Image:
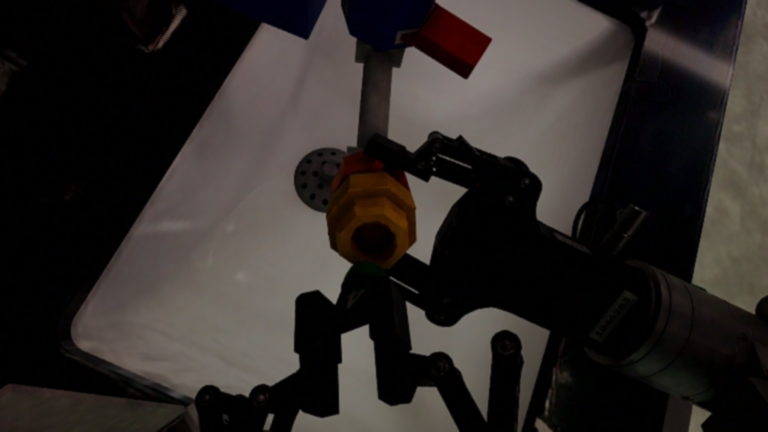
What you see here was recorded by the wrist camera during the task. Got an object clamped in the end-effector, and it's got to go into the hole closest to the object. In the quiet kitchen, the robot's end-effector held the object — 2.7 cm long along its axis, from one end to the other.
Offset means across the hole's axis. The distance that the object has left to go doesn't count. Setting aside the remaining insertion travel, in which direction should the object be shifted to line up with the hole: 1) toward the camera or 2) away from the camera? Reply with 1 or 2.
1
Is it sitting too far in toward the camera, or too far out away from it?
Too far out away from it
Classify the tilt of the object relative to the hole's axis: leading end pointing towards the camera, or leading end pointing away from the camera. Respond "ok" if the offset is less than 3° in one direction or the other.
away
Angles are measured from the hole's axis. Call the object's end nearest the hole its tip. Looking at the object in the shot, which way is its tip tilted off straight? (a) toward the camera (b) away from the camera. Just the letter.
b
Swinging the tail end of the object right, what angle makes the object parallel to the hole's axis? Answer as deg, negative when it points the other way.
+9
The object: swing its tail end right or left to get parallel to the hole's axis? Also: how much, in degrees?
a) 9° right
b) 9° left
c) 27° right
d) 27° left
a
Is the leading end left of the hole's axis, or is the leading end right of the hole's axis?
left
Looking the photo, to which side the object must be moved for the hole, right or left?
Right
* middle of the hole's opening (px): [372, 243]
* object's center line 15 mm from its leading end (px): [361, 299]
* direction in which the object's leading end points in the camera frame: [0.11, -0.33, 0.94]
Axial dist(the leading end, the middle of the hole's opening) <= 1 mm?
no
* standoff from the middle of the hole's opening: 9.4 mm
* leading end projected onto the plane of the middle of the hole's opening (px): [367, 265]
